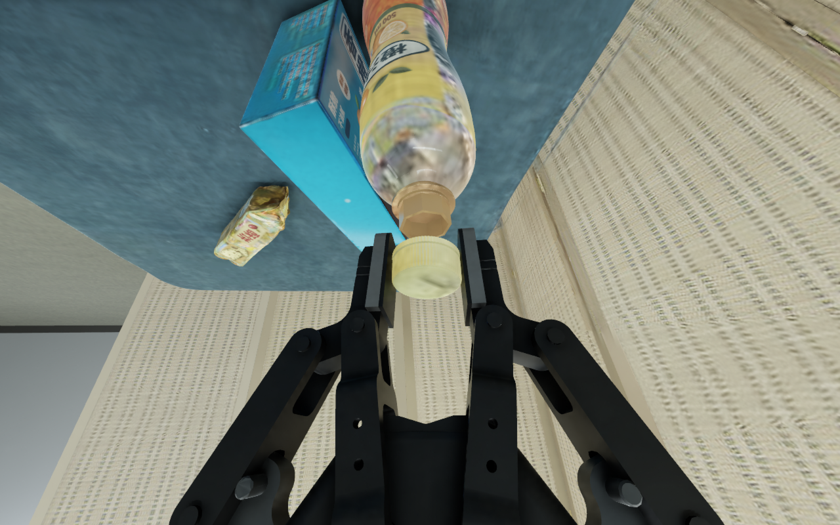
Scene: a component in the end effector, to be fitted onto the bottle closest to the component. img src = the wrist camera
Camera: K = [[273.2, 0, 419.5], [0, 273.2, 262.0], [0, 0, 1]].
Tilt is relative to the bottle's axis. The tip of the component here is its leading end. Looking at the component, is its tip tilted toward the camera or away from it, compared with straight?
away
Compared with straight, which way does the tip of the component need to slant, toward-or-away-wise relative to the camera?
Toward the camera
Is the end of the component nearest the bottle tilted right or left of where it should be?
right
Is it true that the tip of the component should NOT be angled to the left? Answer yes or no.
no
